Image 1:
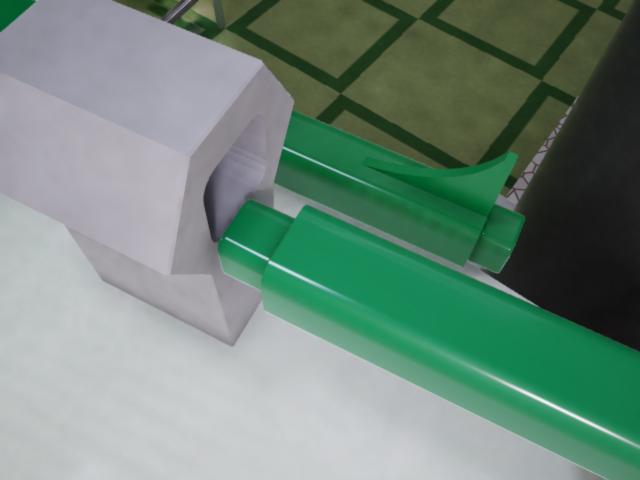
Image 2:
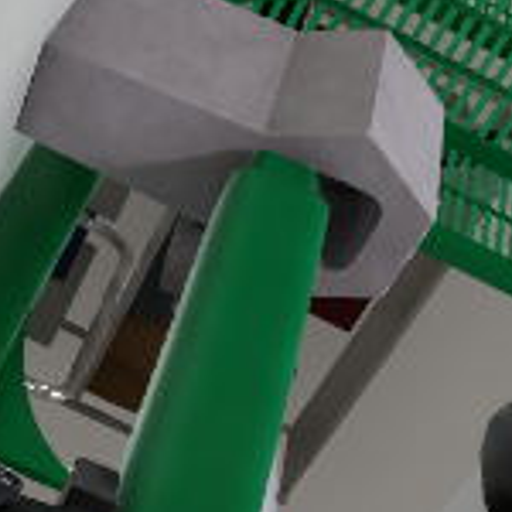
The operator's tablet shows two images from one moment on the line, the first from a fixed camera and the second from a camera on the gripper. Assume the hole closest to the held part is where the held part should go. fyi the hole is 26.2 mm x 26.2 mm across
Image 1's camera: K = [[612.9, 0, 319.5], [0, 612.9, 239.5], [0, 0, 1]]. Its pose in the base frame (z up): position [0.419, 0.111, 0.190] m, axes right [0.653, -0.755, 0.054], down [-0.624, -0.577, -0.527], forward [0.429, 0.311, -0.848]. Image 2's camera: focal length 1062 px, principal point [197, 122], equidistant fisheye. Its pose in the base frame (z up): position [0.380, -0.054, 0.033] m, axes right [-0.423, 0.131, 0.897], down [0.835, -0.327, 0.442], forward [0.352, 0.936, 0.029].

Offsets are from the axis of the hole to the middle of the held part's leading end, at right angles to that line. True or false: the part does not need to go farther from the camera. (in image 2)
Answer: False
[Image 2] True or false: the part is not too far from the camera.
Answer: True
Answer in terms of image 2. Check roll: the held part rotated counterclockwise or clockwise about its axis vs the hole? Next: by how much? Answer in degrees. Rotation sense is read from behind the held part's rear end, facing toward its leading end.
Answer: 1° counterclockwise
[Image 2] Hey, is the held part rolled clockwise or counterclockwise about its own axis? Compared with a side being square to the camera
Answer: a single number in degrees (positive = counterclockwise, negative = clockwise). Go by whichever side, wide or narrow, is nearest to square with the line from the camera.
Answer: -9
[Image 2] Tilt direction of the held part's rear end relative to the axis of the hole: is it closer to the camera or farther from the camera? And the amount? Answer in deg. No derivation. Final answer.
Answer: 0°
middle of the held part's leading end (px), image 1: [235, 235]
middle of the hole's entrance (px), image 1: [238, 179]
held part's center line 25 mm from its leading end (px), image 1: [327, 278]
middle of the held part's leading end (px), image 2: [278, 182]
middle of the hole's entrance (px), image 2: [317, 220]
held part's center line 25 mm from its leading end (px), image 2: [259, 249]
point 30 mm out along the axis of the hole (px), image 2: [297, 302]
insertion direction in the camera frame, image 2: [0.23, -0.52, 0.82]
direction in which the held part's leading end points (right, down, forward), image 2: [0.22, -0.52, 0.82]
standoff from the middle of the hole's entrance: 2.3 mm
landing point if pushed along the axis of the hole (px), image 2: [279, 177]
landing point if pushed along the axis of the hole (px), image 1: [227, 231]
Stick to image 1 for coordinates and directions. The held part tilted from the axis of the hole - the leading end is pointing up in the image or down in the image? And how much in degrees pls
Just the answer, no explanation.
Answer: 0°
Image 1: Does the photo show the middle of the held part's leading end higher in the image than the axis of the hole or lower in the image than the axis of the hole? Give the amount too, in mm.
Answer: 12.2 mm lower
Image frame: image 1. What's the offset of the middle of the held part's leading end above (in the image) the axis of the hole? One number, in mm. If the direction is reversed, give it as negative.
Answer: -12.2
